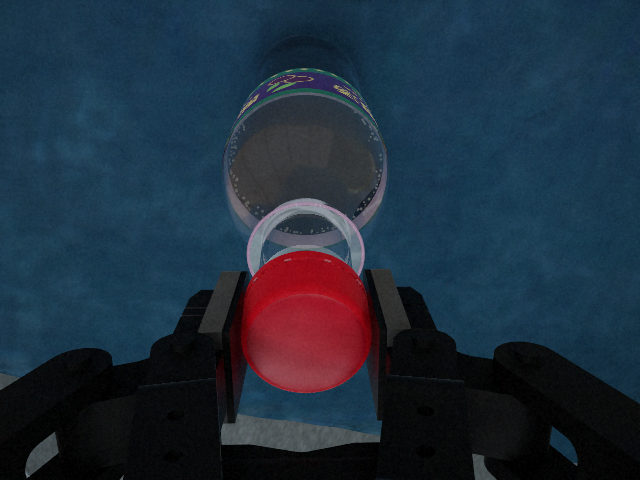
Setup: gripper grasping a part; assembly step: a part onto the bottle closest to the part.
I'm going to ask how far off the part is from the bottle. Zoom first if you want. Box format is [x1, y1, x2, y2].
[200, 180, 400, 380]
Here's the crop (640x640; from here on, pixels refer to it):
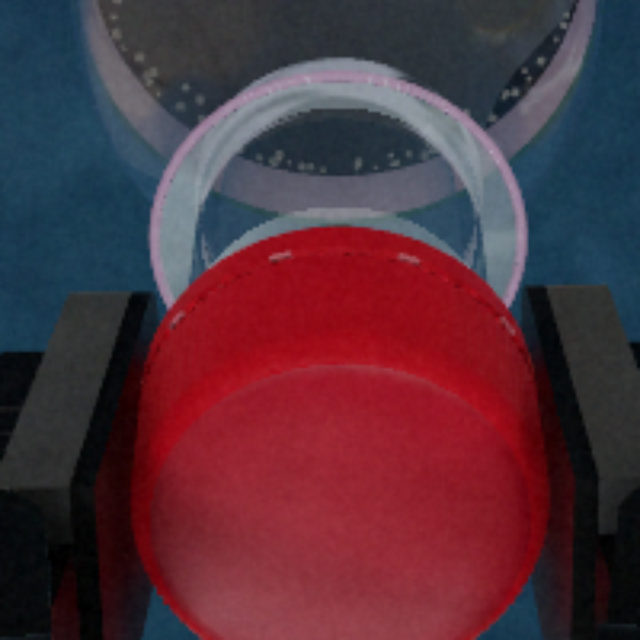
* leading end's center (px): (338, 399)
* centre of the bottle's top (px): (339, 344)
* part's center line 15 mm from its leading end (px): (340, 512)
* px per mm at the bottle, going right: 12.5
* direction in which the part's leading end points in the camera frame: [-0.03, -0.44, 0.90]

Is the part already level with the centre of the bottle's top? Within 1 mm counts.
no
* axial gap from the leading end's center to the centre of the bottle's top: 5.3 mm
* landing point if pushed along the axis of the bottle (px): (338, 363)
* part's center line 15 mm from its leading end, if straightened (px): (338, 514)

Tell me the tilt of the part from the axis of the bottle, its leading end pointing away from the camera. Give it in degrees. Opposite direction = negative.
1

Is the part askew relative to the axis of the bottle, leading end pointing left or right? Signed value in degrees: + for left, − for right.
1

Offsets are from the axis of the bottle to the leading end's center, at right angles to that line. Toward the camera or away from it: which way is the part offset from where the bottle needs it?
Away

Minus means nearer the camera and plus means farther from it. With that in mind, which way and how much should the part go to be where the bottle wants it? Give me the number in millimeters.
-1.8 mm
